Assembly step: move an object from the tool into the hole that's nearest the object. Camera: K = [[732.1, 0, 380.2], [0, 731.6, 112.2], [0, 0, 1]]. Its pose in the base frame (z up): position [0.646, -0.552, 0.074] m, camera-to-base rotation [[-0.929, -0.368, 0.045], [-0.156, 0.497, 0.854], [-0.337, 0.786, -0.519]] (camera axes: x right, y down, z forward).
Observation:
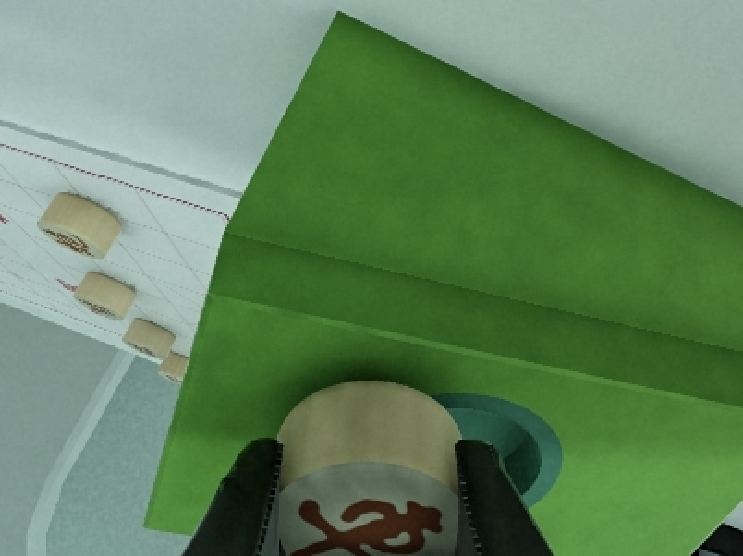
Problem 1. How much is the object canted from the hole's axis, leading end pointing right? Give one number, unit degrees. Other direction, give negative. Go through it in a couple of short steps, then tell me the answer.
Leading end at (369, 444)
10 mm back along its center line: (368, 514)
If it were straight, that would be at (370, 517)
The difference has a component of 1.7 px left
At about 8.2 px/mm, that's 1.7 / 8.2 = 0.2 mm
Its tail end leans asin(0.2 / 10) = 1° that way, so its leading end points right
Answer: 1
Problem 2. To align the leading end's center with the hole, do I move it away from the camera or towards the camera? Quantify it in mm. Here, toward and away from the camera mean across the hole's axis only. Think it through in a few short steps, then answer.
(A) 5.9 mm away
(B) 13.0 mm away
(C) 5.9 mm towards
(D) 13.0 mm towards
Leading end at (369, 444), hole at (448, 468)
Gap along the axis ≈ 4.4 mm
Pushed straight in, it lands at (369, 415)
Its miss has a component of 56.8 px towards the camera
Scale that way ≈ 4.36 px/mm
Offset = 56.8 / 4.36 = 13.0 mm
Answer: B
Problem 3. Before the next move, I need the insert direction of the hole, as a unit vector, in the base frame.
[0.25, 0.48, -0.84]
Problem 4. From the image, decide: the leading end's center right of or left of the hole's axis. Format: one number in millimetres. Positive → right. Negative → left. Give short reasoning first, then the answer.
Leading end at (369, 444), hole at (448, 468)
Gap along the axis ≈ 4.4 mm
Pushed straight in, it lands at (369, 415)
Its miss has a component of 75.7 px left
Scale that way ≈ 6.97 px/mm
Offset = 75.7 / 6.97 = 10.9 mm
Answer: -10.9
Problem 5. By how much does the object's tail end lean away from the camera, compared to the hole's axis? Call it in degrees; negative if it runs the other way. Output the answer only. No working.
-5
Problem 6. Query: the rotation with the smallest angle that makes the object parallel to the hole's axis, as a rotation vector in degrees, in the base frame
[-4, -2, -2]
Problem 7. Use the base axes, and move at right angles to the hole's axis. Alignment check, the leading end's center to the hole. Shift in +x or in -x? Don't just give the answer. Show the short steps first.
Move right ≈ 10.9 mm, along [-0.91, -0.20, -0.38]
Move away from the camera ≈ 13.0 mm, along [-0.35, 0.85, 0.39]
x: 10.9 × -0.91 + 13.0 × -0.35 = -14.5 mm
Answer: -x
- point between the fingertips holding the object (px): (368, 474)
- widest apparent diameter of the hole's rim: 185 px
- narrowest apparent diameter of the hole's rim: 112 px
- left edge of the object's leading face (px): (277, 447)
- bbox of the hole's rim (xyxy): [356, 408, 541, 521]
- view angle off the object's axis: 51 deg
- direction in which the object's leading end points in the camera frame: [0.01, -0.44, 0.90]
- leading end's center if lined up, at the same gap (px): (451, 496)
